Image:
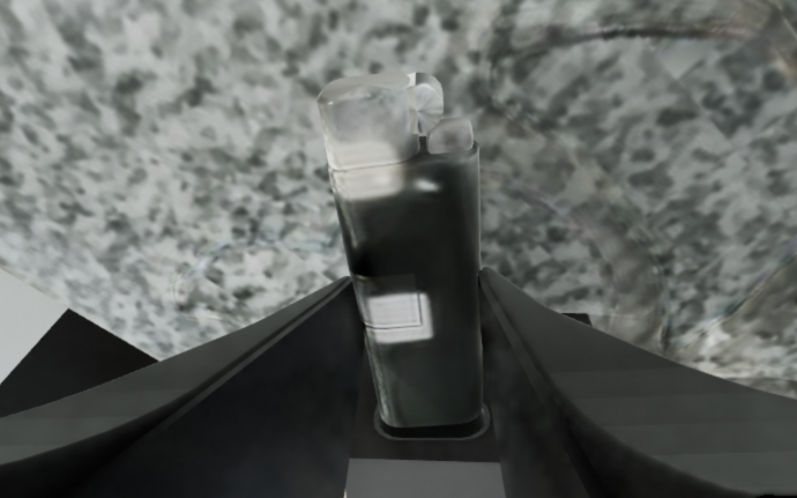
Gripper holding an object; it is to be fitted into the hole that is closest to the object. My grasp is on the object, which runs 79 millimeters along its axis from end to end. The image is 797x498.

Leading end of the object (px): (431,406)
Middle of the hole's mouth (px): (431,414)
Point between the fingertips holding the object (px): (412,288)
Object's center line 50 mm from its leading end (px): (410,234)
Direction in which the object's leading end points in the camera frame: [0.11, 0.81, 0.57]
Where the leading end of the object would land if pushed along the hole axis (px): (431,415)
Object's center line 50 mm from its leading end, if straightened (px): (432,224)
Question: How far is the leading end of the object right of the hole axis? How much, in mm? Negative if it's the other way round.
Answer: -0.1
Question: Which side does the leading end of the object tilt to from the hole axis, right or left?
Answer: Right
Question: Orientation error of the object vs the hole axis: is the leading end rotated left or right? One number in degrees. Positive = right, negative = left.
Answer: 4.6
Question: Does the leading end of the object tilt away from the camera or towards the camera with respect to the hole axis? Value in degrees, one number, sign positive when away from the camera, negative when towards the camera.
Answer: 3.5
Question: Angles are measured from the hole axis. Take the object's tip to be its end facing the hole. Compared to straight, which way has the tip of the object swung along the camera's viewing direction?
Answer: Away from the camera
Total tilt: 5.8 deg
